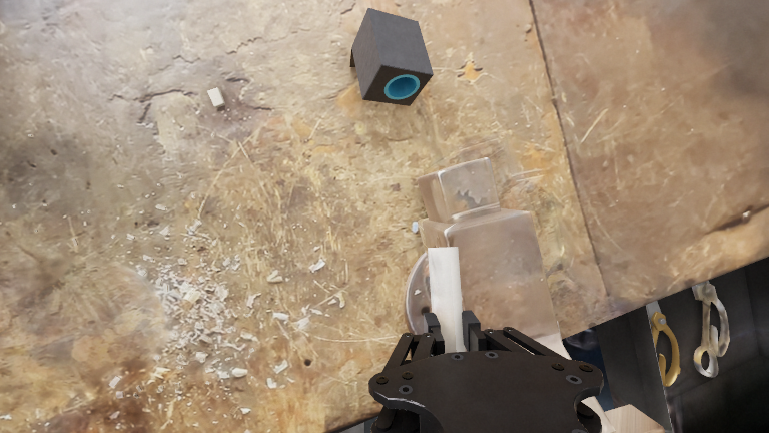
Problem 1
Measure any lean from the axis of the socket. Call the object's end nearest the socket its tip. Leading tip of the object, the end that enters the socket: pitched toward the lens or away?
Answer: Toward the lens
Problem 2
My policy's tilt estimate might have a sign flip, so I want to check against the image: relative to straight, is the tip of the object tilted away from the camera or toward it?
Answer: The tip is tilted toward the camera.
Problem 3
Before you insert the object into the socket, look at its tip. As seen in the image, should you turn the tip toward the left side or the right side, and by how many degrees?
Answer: The left side, 10.4 degrees
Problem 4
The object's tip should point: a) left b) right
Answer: a
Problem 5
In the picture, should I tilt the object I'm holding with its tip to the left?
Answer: Yes
